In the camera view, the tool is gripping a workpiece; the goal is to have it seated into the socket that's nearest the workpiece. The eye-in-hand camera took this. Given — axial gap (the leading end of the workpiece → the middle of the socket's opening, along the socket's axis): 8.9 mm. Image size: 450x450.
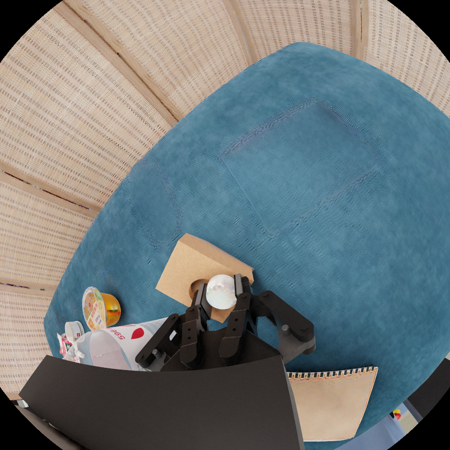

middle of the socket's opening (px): (205, 293)
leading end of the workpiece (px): (222, 287)
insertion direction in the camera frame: [0.05, -0.19, 0.98]
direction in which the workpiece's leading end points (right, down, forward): [0.03, -0.24, 0.97]
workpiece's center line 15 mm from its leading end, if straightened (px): (221, 294)
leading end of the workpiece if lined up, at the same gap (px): (204, 297)
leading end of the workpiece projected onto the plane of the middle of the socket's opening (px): (223, 283)
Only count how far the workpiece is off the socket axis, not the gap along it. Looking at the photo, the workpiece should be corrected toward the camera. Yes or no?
No
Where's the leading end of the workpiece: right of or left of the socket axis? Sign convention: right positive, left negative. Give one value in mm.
17.1
